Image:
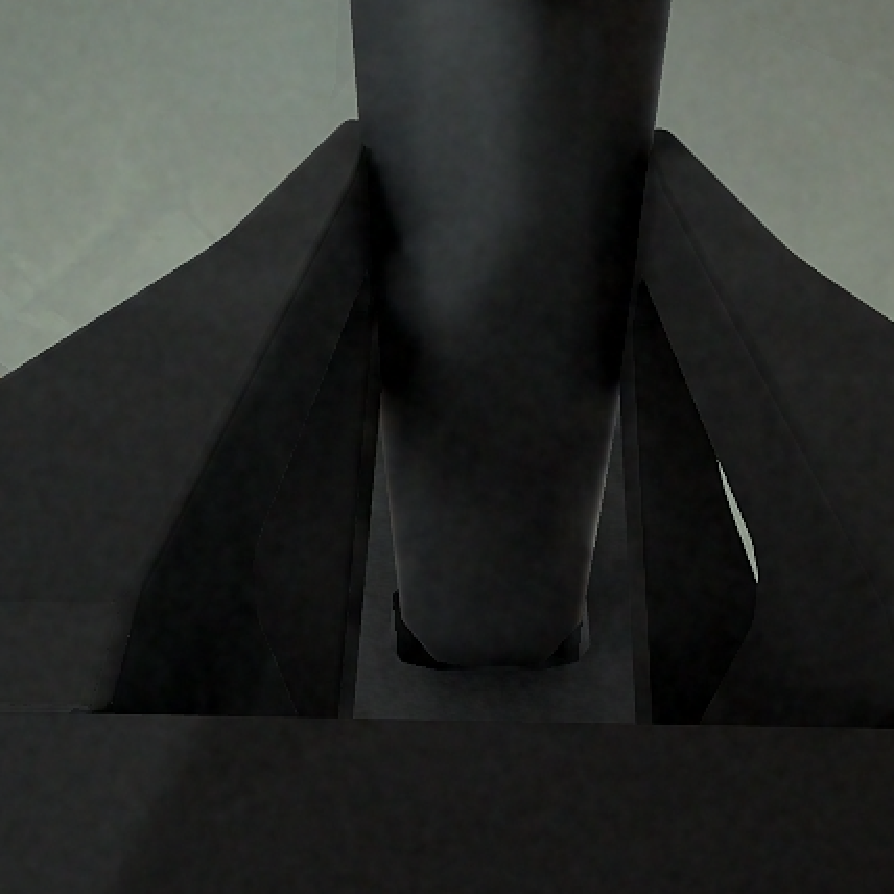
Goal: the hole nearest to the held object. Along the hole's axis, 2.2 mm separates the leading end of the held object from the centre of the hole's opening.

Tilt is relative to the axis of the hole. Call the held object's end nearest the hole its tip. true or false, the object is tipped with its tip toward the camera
true
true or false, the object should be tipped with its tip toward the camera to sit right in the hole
false
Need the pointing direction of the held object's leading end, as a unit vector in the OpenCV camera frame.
[-0.03, 0.68, 0.74]
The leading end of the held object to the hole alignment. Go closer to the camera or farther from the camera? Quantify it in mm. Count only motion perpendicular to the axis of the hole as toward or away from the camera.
6.1 mm farther
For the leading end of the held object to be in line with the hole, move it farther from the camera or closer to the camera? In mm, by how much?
6.1 mm farther
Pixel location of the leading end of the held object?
(490, 640)
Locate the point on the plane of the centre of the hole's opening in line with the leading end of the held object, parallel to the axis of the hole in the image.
(490, 650)
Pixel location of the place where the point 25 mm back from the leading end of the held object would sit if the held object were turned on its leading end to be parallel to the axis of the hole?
(492, 509)
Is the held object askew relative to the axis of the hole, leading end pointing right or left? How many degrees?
1° left
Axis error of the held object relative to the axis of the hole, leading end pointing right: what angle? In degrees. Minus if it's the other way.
-1
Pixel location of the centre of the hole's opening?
(489, 619)
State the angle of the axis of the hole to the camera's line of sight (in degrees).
42
